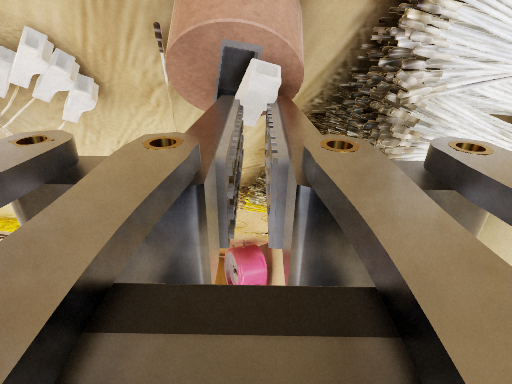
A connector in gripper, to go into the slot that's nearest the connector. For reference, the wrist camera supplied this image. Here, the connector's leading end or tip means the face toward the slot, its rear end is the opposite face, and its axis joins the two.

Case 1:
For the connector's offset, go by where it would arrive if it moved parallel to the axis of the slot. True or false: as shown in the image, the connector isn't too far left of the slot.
True

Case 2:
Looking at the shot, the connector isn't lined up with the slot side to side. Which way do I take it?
Left

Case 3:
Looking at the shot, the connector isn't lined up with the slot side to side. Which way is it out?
Right

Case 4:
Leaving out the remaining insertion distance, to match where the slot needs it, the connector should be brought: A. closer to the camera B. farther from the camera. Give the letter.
A

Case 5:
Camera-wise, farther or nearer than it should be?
Farther

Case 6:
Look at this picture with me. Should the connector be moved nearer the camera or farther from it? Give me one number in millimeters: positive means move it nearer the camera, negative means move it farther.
+2.9 mm

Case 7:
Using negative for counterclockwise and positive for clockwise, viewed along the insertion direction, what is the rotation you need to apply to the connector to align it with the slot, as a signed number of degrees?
-7.4°

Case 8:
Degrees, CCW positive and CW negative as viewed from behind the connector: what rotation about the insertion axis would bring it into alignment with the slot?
7.4°

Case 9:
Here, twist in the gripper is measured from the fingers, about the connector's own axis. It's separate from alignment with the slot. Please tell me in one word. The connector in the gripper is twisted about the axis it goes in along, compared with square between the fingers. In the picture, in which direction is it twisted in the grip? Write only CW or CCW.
CW

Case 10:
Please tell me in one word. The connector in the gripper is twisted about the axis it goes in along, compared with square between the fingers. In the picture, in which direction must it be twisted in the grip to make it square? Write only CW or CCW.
CCW

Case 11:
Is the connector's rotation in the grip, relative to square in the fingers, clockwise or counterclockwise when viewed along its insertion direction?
Clockwise
